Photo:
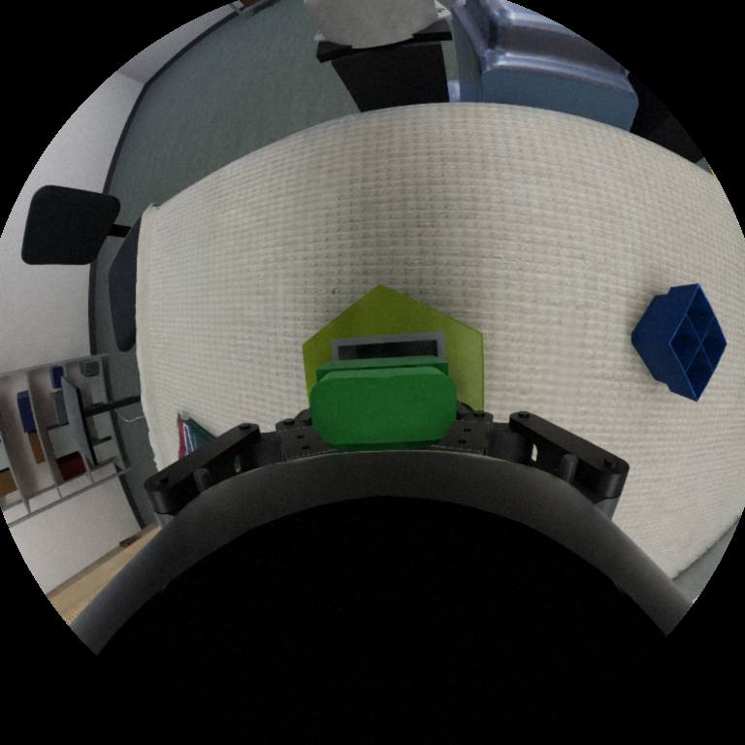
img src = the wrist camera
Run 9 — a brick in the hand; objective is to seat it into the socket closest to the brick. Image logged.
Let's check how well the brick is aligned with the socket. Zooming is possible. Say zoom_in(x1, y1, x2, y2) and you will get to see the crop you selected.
zoom_in(240, 280, 460, 500)
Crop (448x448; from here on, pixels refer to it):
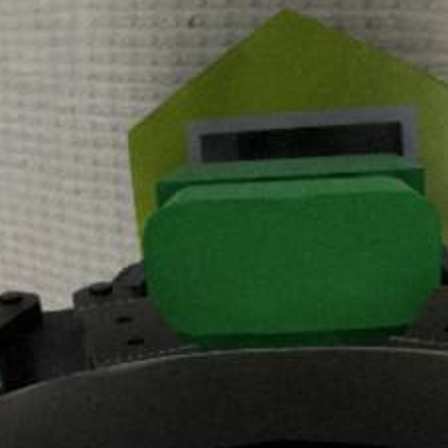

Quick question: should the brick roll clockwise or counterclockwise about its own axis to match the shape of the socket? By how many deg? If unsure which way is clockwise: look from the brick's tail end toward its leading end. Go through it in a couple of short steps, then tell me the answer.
Across its leading end, its midline runs from (191, 265) to (395, 255)
Matched to the socket, that would run from (192, 268) to (395, 253)
So it's rolled about 1° clockwise
Answer: Counterclockwise, 1°

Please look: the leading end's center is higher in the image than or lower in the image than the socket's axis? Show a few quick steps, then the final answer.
Leading end at (293, 261), socket at (303, 230)
Gap along the axis ≈ 10.2 mm
Pushed straight in, it lands at (301, 252)
Its miss has a component of 21.8 px down in the image
Scale that way ≈ 3.03 px/mm
Offset = 21.8 / 3.03 = 7.2 mm
Answer: Lower
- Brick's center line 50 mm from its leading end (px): (296, 326)
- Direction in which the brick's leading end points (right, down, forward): [0.03, -0.16, 0.99]
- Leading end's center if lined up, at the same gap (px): (295, 238)
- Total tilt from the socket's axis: 15°
